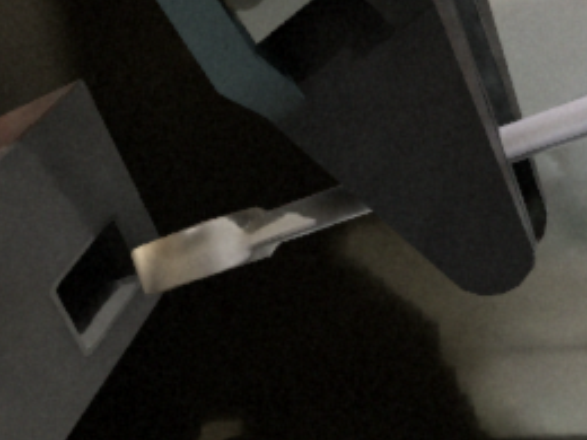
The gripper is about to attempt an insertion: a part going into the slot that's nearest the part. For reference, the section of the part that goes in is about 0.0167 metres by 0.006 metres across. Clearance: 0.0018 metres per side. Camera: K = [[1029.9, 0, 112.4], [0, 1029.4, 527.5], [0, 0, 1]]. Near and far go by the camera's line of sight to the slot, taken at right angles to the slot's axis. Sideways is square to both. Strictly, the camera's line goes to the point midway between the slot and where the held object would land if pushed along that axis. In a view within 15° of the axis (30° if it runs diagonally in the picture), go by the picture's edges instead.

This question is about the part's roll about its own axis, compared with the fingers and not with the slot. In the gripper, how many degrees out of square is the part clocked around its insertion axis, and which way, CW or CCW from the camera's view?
16° CW
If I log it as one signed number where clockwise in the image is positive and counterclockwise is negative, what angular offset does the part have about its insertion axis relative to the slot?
21°
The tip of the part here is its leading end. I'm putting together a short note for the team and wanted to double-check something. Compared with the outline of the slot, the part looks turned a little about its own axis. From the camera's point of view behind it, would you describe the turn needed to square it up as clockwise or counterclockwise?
Counterclockwise
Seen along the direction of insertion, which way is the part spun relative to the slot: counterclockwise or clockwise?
It's spun clockwise.
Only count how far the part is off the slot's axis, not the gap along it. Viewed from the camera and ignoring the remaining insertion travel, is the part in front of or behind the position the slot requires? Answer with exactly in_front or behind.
in_front
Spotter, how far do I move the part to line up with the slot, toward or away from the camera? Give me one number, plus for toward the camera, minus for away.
-2.5 mm
